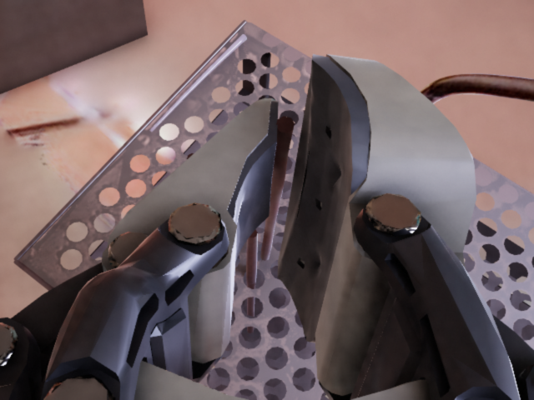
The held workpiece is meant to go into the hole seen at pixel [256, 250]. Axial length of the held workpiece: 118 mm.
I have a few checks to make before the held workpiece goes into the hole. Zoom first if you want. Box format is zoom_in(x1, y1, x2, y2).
zoom_in(200, 220, 300, 320)
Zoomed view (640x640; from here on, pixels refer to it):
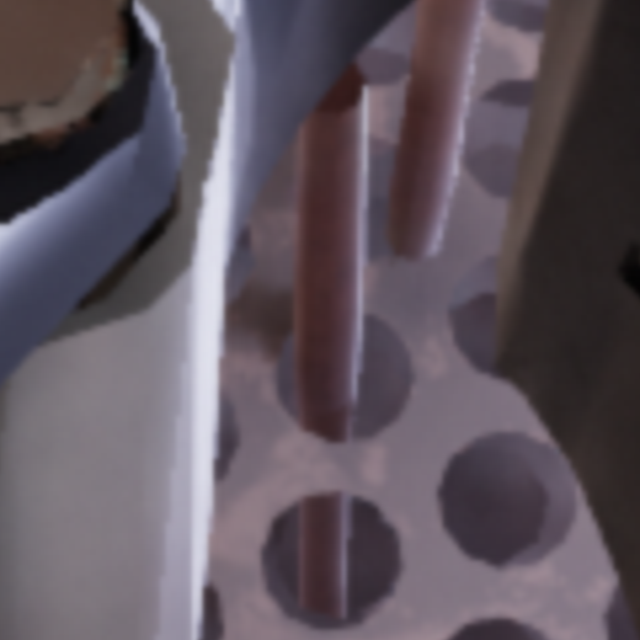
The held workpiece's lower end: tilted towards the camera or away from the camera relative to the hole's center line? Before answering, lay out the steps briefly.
Lower end at (414, 234)
30 mm back along its center line: (433, 106)
If it were straight, that would be at (430, 39)
The difference has a component of 64.9 px towards the camera
At about 18.24 px/mm, that's 64.9 / 18.24 = 3.6 mm
Its upper end leans asin(3.6 / 30) = 7° that way, so its lower end points away from the camera
Answer: away
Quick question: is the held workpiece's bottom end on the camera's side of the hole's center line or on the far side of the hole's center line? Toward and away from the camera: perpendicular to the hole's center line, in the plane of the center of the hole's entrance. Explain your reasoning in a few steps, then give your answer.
Lower end at (414, 234), hole at (358, 197)
Gap along the axis ≈ 3.2 mm
Pushed straight in, it lands at (412, 252)
Its miss has a component of 50.8 px towards the camera
Scale that way ≈ 16.1 px/mm
Offset = 50.8 / 16.1 = 3.2 mm
Answer: camera's side
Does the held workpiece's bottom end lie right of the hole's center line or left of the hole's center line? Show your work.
Lower end at (414, 234), hole at (358, 197)
Gap along the axis ≈ 3.2 mm
Pushed straight in, it lands at (412, 252)
Its miss has a component of 58.0 px right
Scale that way ≈ 17.01 px/mm
Offset = 58.0 / 17.01 = 3.4 mm
Answer: right
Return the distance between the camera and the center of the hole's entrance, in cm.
24.0 cm
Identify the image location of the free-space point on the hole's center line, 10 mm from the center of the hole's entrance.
(360, 137)
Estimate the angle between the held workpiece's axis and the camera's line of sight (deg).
13 deg
